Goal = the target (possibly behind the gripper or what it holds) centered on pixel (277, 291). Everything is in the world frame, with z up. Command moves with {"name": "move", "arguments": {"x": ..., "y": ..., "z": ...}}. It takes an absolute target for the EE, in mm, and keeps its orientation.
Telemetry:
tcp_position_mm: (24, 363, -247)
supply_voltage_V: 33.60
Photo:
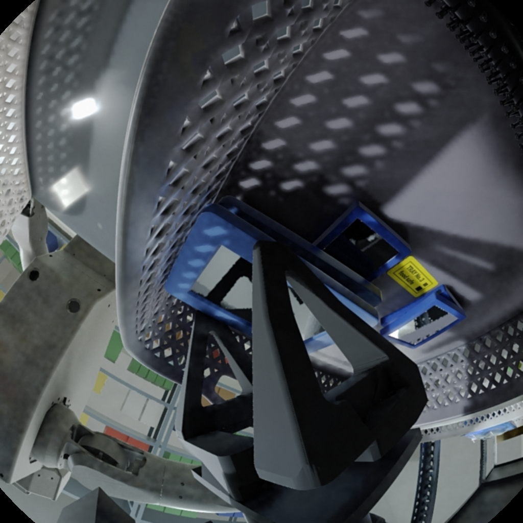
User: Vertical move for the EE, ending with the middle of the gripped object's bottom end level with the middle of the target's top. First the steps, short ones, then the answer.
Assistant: Now at (24, 363, -247)
Move by (0, 0, -9)
x: 24 + 0 = 24
y: 363 + 0 = 363
z: -247 - 9 = -256
=> {"name": "move", "arguments": {"x": 24, "y": 363, "z": -256}}

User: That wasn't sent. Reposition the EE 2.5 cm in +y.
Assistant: {"name": "move", "arguments": {"x": 24, "y": 388, "z": -247}}
